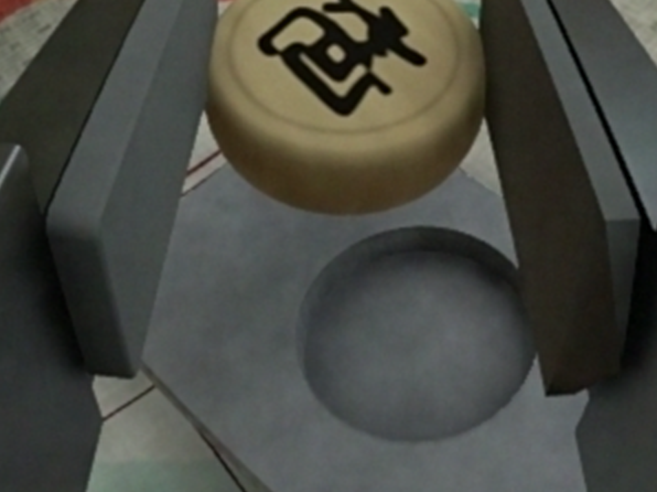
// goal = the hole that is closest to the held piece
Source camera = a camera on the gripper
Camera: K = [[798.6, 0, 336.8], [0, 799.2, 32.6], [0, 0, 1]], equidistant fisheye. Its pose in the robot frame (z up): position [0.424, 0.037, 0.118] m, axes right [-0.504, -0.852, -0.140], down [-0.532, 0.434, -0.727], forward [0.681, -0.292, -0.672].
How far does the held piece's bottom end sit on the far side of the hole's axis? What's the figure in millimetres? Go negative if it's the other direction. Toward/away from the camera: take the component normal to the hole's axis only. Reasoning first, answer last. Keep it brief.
Bottom at (344, 116), hole at (416, 327)
Gap along the axis ≈ 25.8 mm
Pushed straight in, it lands at (370, 245)
Its miss has a component of 88.5 px farther from the camera
Scale that way ≈ 6.83 px/mm
Offset = 88.5 / 6.83 = 13.0 mm
Answer: 13.0

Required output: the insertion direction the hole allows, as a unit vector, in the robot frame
[0.00, 0.00, -1.00]

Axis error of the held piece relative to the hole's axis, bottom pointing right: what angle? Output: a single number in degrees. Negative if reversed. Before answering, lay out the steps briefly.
Bottom at (344, 116)
10 mm back along its center line: (345, 49)
If it were straight, that would be at (330, 49)
The difference has a component of 14.8 px right
At about 10.32 px/mm, that's 14.8 / 10.32 = 1.4 mm
Its top leans asin(1.4 / 10) = 8° that way, so its bottom points left
Answer: -8

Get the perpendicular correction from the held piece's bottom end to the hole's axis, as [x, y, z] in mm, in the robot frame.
[-13.4, 1.8, 0.0]

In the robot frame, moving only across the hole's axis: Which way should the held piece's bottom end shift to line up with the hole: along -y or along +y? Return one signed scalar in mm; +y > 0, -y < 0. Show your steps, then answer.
Move right ≈ 3.8 mm, along [-0.41, -0.91, 0.00]
Move farther from the camera ≈ -12.9 mm, along [0.91, -0.41, 0.00]
y: 3.8 × -0.91 + -12.9 × -0.41 = 1.8 mm
Answer: 1.8

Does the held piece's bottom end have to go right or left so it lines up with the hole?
right

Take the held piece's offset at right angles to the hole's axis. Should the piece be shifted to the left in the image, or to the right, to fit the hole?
It should be shifted to the right.
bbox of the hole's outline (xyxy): [295, 226, 539, 441]
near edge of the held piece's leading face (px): (360, 224)
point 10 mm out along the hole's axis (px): (411, 288)
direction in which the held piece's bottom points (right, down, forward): [-0.01, 0.72, 0.69]
